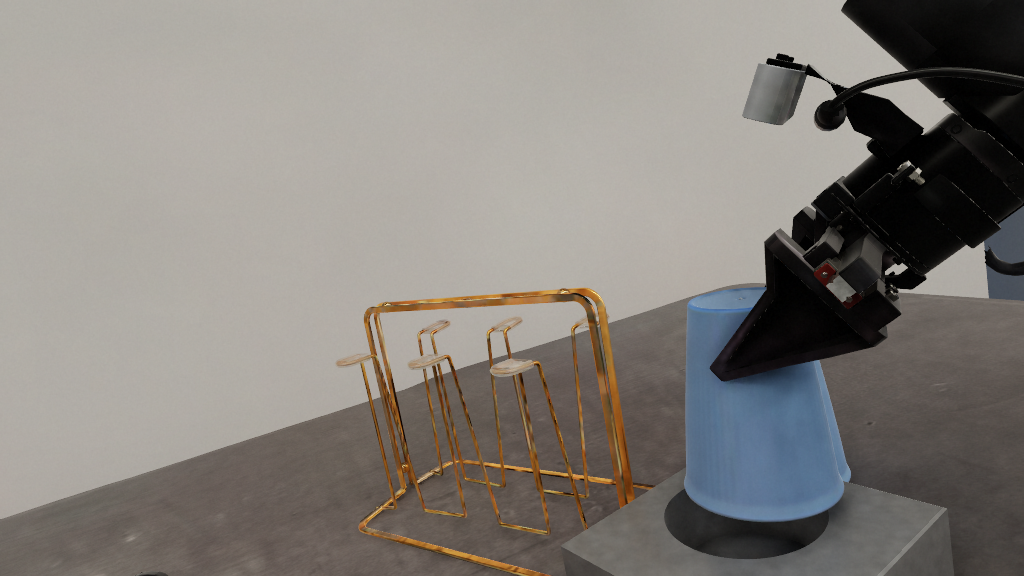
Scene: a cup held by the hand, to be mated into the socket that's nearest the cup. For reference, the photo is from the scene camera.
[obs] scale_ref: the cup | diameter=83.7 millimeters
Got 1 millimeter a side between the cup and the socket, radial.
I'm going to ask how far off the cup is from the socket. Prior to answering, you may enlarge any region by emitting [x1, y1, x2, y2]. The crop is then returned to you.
[470, 106, 940, 576]
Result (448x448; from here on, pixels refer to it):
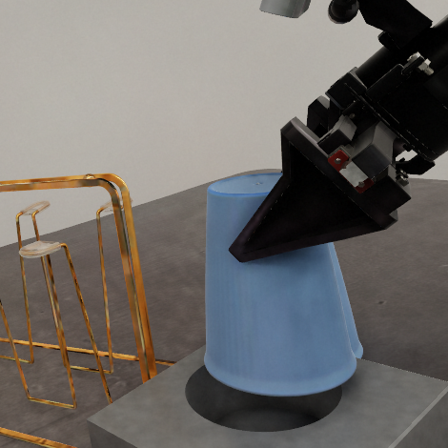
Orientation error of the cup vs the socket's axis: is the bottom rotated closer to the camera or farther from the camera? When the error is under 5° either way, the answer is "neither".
neither
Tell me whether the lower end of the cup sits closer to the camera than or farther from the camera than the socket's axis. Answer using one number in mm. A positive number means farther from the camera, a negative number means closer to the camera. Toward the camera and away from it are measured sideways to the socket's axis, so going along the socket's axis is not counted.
+12.2
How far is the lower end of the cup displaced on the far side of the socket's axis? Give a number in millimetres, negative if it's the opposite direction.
+12.2
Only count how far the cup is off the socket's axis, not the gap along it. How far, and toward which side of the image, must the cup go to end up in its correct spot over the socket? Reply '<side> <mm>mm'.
left 11.7mm
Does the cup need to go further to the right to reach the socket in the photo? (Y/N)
N
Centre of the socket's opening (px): (260, 387)
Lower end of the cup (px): (277, 359)
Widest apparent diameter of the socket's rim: 157 px
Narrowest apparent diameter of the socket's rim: 80 px
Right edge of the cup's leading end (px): (355, 358)
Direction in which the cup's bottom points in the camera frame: [0.16, 0.98, 0.15]
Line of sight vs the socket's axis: 59.6°
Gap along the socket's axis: 10.0 mm
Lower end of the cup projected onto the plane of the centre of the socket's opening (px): (279, 375)
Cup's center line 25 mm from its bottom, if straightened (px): (271, 320)
